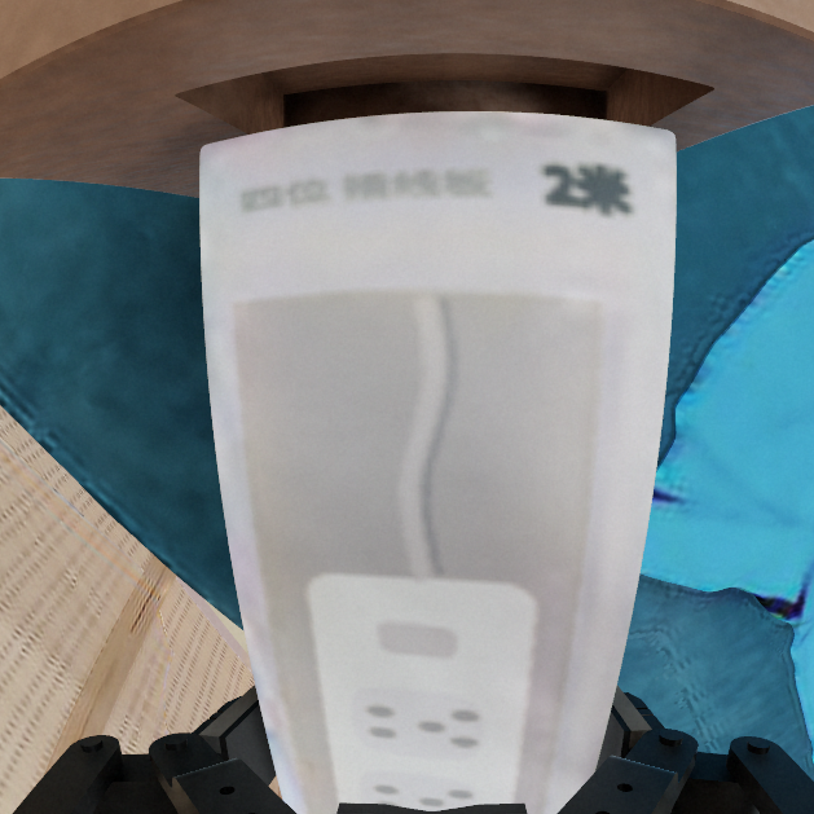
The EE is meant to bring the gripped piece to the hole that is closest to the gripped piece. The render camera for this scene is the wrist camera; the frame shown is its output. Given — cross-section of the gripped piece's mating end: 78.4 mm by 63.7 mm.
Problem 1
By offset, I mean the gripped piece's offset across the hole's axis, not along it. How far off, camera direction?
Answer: 5 mm too far from the camera.
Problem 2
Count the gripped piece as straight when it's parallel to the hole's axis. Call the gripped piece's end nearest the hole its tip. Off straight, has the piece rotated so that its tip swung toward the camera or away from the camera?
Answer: Away from the camera
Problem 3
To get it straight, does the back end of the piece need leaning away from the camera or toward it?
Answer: Away from the camera
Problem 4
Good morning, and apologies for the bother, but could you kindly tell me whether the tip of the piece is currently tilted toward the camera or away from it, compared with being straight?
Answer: Away
